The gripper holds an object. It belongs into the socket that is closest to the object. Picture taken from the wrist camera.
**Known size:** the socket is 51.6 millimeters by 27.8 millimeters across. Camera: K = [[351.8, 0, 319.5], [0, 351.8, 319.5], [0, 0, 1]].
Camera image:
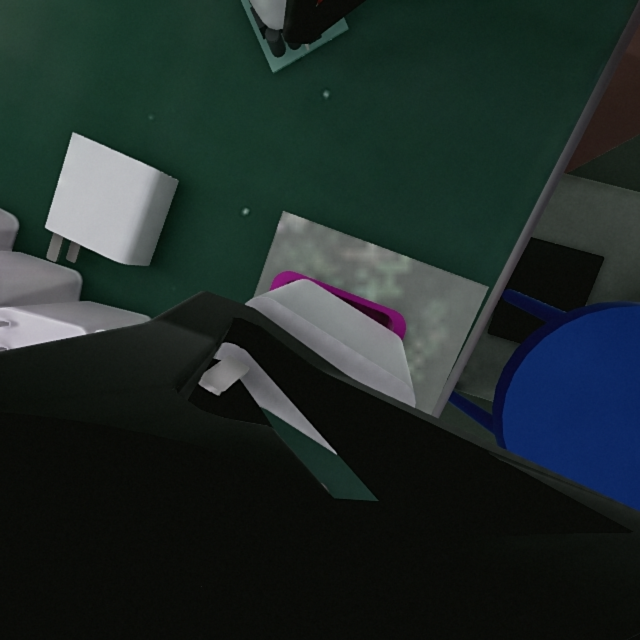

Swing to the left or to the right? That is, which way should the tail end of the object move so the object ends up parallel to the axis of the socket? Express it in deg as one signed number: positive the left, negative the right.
-1.5
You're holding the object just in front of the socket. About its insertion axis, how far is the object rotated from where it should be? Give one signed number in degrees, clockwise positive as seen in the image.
+11.1°
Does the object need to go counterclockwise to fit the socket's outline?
Yes
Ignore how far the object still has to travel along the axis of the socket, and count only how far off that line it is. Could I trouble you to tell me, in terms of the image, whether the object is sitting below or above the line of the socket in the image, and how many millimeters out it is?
Below, 2 mm
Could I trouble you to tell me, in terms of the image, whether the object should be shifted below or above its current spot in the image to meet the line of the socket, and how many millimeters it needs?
Above, 2 mm
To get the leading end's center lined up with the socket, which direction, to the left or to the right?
left
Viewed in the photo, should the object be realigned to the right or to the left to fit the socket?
Left
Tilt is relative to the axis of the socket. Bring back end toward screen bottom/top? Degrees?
Toward screen top, 4.9°
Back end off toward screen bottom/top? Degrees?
Toward screen bottom, 4.9°
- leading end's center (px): (335, 335)
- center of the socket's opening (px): (330, 326)
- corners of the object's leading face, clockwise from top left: (298, 272), (409, 342), (371, 396), (265, 329)
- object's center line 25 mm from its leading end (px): (326, 354)
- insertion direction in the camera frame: [0.14, -0.11, 0.98]
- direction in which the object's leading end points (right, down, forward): [0.16, -0.20, 0.97]
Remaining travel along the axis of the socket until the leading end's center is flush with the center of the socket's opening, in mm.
Unclear from nearly end-on: about 2 to 18 mm. A side view would help.
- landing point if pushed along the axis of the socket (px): (338, 330)
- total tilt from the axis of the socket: 5.1 degrees
